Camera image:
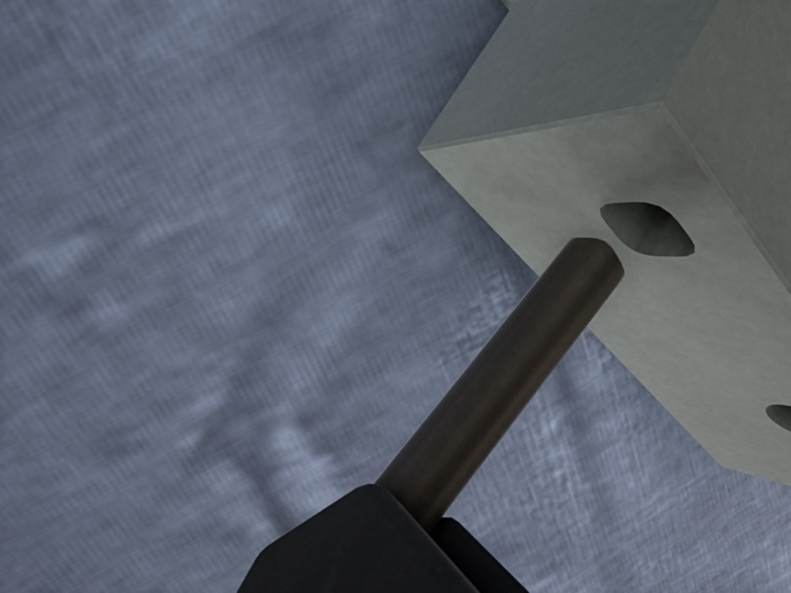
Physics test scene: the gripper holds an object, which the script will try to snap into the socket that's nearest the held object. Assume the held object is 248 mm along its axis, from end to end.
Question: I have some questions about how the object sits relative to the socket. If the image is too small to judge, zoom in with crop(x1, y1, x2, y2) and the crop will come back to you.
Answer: crop(351, 60, 791, 500)
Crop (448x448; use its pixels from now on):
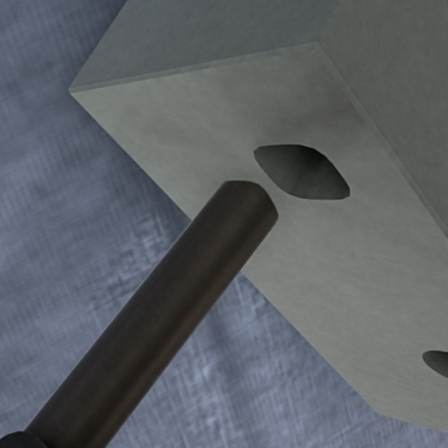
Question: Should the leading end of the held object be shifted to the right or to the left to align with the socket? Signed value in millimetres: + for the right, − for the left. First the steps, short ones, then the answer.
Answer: Leading end at [253, 197], socket at [300, 173]
Gap along the axis ≈ 5.4 mm
Pushed straight in, it lands at [274, 158]
Its miss has a component of 30.1 px to the left
Scale that way ≈ 9.14 px/mm
Offset = 30.1 / 9.14 = 3.3 mm
=> 3.3
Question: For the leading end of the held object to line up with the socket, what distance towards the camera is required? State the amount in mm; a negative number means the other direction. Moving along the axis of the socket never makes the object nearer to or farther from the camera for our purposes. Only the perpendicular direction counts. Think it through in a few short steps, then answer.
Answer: Leading end at [253, 197], socket at [300, 173]
Gap along the axis ≈ 5.4 mm
Pushed straight in, it lands at [274, 158]
Its miss has a component of 1.4 px nearer to the camera
Scale that way ≈ 4.52 px/mm
Offset = 1.4 / 4.52 = 0.3 mm
=> -0.3
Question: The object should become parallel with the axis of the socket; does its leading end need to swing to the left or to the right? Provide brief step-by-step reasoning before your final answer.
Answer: Leading end at [253, 197]
30 mm back along its center line: [88, 408]
If it were straight, that would be at [121, 436]
The difference has a component of 41.1 px to the left
At about 10.27 px/mm, that's 41.1 / 10.27 = 4.0 mm
Its back end leans asin(4.0 / 30) = 8° that way, so its leading end points to the right
=> Left
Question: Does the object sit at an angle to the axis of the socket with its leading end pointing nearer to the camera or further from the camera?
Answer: Further
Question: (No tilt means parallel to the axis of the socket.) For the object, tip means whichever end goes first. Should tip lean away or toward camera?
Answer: toward
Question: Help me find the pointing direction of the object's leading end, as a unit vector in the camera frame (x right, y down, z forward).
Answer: [0.63, -0.71, 0.32]
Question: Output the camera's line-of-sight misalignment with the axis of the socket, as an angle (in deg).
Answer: 60
